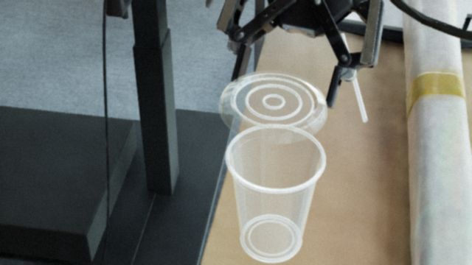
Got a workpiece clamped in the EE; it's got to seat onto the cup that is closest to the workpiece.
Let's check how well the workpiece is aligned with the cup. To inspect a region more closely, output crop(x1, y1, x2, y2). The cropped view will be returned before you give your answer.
crop(110, 45, 330, 265)
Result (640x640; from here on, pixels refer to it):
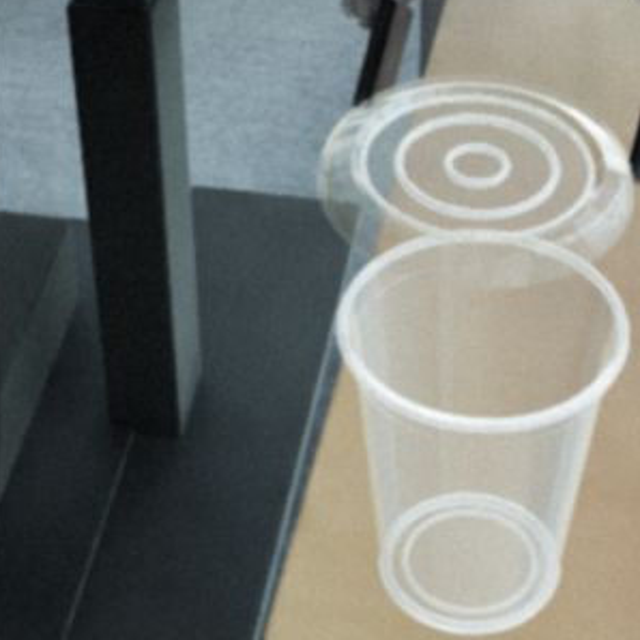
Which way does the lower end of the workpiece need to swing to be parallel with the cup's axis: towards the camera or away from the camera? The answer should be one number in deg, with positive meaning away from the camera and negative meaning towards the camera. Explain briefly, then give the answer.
Lower end at [475, 185]
10 mm back along its center line: [477, 160]
If it were straight, that would be at [476, 160]
The difference has a component of 0.3 px away from the camera
At about 2.03 px/mm, that's 0.3 / 2.03 = 0.1 mm
Its tail end leans asin(0.1 / 10) = 1° that way, so its lower end points towards the camera
Final answer: 1
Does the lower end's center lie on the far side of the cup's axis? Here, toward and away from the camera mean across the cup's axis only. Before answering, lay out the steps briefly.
Lower end at [475, 185], cup at [482, 321]
Gap along the axis ≈ 47.3 mm
Pushed straight on, it lands at [469, 299]
Its miss has a component of 21.5 px away from the camera
Scale that way ≈ 2.09 px/mm
Offset = 21.5 / 2.09 = 10.3 mm
Final answer: yes
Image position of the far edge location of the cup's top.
[487, 227]
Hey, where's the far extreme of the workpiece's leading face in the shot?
[480, 94]
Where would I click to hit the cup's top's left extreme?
[336, 313]
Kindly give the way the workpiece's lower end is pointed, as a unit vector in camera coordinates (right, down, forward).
[-0.03, 0.76, 0.64]
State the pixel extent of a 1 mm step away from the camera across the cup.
2.1
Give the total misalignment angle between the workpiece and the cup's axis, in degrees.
2°
